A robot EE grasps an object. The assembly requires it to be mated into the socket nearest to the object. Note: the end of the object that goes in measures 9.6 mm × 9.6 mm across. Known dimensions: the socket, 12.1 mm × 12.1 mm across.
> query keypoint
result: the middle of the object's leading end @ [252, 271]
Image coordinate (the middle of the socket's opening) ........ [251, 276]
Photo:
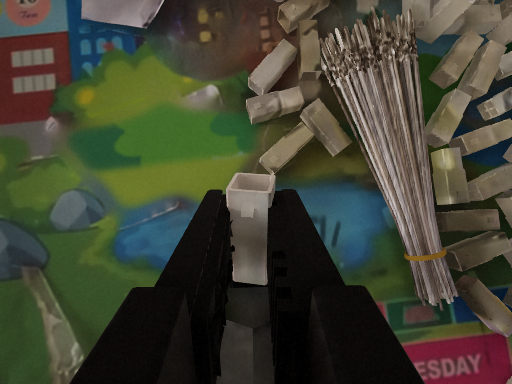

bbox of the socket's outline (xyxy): [227, 266, 275, 287]
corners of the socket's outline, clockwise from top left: [230, 266], [271, 266], [275, 286], [227, 287]
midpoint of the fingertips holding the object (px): [252, 218]
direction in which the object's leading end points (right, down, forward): [0.00, 0.89, 0.45]
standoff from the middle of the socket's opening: 2.5 mm
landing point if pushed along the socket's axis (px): [252, 280]
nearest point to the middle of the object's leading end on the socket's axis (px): [251, 267]
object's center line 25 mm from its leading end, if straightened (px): [251, 177]
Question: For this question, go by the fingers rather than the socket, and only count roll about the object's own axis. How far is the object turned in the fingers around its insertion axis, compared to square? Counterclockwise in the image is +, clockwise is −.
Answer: -10°
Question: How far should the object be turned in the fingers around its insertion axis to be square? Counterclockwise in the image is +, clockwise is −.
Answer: 10°
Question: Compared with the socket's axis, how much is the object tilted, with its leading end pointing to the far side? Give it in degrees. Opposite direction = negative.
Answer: 17
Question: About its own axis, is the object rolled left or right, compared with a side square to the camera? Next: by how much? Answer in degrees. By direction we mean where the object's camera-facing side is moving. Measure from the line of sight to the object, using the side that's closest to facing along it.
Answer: left, 11°
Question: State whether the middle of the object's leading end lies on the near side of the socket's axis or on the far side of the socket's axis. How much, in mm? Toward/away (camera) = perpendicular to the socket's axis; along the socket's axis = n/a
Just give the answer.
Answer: near side, 2.2 mm
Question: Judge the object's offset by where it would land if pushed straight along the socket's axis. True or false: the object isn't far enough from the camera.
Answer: True
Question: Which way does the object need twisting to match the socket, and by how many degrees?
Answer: Counterclockwise, 11°
